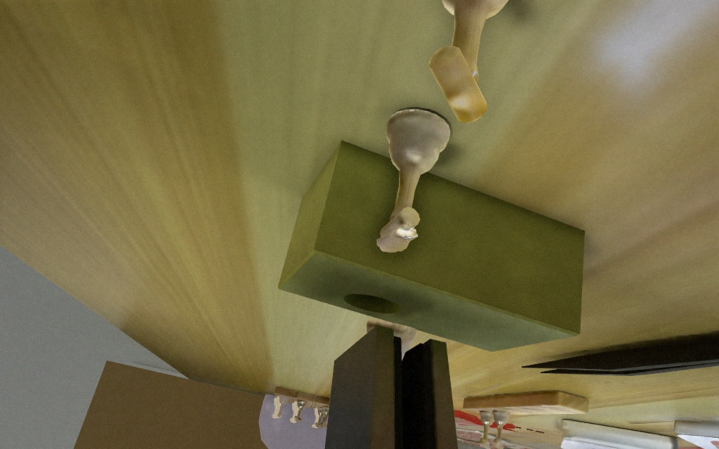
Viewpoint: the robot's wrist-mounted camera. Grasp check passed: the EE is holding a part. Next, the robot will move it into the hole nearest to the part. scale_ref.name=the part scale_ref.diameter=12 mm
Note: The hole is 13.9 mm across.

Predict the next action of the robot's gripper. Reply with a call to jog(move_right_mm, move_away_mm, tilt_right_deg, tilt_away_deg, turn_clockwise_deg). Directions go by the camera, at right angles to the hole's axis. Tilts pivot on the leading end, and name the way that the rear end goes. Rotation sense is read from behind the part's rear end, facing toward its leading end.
jog(-5.5, -2.6, -1, -7, 0)
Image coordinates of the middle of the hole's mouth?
(372, 304)
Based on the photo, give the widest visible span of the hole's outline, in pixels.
59
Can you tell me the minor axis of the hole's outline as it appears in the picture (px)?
16
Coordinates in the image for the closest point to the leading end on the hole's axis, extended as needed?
(369, 318)
